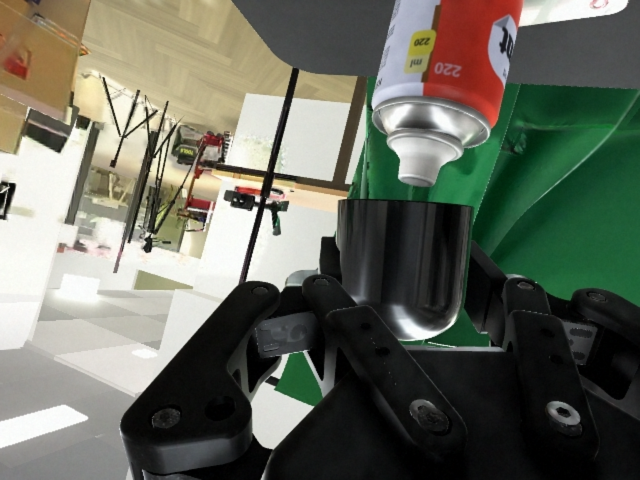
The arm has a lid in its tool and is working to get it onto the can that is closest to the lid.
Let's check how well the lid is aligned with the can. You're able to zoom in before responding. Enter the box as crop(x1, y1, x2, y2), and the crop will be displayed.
crop(240, 50, 490, 300)
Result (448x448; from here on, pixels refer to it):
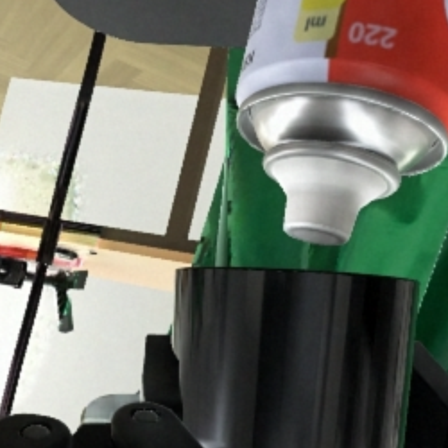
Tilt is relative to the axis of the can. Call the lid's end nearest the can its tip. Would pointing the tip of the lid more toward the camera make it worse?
Yes
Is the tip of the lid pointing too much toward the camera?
Yes
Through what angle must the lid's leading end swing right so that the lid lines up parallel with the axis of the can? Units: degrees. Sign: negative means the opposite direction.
9
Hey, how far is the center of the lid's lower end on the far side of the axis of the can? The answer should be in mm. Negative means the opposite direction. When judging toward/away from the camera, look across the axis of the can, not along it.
-9.2
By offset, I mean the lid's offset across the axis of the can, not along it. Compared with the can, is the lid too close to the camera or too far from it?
Too close
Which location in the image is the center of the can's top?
(315, 237)
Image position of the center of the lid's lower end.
(293, 276)
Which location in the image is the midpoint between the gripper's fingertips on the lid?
(274, 366)
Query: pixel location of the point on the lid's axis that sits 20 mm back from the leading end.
(286, 364)
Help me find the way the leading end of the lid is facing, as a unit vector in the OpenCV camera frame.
[0.06, -1.00, -0.05]
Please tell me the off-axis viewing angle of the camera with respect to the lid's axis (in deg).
87
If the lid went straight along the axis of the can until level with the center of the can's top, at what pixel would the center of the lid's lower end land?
(305, 225)
